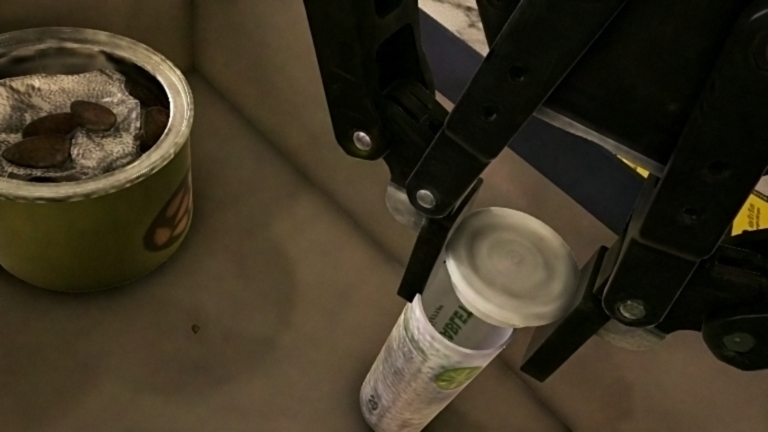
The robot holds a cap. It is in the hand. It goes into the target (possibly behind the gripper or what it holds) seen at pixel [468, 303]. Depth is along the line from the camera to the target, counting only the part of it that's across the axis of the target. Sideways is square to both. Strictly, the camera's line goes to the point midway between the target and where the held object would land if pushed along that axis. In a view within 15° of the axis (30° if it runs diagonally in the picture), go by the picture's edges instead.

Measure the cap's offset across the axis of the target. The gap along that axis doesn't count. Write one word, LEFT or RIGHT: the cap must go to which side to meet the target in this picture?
LEFT
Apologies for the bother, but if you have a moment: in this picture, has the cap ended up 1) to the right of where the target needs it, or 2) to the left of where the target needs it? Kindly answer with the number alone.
1
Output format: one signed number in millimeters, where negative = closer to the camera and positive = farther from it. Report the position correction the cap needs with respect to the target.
-5
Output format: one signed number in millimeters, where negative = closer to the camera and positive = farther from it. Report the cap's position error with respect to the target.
5
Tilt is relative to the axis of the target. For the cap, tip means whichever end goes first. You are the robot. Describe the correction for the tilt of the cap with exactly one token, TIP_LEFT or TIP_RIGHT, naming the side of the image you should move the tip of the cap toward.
TIP_LEFT
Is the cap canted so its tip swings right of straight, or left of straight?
Right
